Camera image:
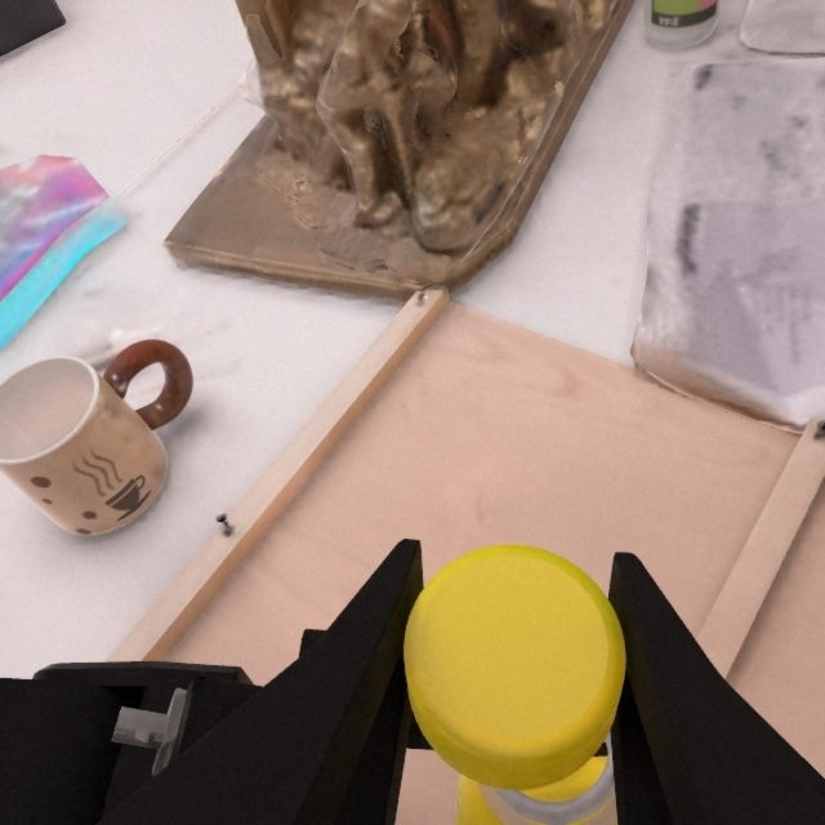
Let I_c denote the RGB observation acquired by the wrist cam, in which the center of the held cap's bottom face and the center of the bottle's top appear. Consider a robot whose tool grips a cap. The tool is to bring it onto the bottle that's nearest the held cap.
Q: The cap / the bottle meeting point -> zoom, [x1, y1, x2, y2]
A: [370, 495, 700, 825]
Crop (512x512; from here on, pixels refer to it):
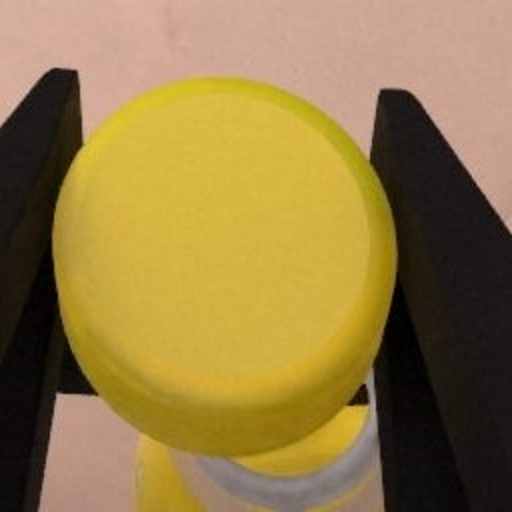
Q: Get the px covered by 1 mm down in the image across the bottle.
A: 8.8
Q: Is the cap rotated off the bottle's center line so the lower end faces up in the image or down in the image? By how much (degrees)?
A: Up, 2°
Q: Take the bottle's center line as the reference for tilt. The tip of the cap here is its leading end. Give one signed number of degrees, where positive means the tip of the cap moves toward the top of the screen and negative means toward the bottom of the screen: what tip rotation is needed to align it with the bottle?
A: -2
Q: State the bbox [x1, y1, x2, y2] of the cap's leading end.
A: [61, 134, 382, 460]
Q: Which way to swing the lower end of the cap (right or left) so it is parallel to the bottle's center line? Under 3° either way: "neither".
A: Right
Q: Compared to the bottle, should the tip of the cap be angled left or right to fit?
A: Right.
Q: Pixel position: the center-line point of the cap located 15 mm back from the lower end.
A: (221, 238)
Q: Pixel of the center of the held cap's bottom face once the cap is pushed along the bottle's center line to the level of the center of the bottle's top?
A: (250, 374)
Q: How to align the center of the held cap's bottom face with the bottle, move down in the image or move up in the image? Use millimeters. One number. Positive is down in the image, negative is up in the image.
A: +0.4
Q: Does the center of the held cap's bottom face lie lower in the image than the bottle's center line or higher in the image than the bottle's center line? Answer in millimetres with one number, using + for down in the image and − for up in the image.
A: -0.4
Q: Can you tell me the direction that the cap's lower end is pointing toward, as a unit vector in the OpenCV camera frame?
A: [0.09, 0.56, 0.83]
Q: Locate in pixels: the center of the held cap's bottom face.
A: (219, 285)
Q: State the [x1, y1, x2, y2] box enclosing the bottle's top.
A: [173, 271, 385, 491]
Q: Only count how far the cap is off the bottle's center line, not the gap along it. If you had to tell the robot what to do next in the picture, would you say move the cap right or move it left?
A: I'd say move it right.
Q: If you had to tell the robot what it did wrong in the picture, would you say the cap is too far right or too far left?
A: I'd say it's too far left.
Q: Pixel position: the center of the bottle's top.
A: (277, 376)
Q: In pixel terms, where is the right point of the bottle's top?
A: (385, 371)
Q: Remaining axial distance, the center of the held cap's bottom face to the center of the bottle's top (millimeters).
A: Unclear when looking along the axis: roughly 28 to 45 mm. A look from the side would help.
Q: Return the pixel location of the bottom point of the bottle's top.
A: (288, 494)
